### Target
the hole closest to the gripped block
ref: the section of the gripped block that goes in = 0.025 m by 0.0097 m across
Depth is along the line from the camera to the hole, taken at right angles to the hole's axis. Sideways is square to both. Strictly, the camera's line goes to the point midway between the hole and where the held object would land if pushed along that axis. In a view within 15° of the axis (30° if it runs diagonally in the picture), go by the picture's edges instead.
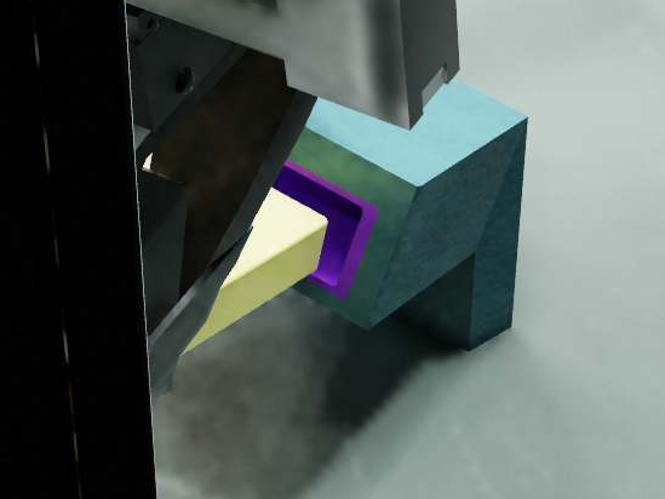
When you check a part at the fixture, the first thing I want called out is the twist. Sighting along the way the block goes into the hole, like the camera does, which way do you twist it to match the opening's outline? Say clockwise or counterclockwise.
clockwise
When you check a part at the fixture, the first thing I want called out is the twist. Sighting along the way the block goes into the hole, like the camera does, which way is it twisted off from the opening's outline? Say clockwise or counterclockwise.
counterclockwise
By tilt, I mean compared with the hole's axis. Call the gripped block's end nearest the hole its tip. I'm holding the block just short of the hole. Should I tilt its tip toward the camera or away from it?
Away from the camera.
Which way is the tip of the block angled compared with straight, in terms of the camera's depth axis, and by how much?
Toward the camera, 8°
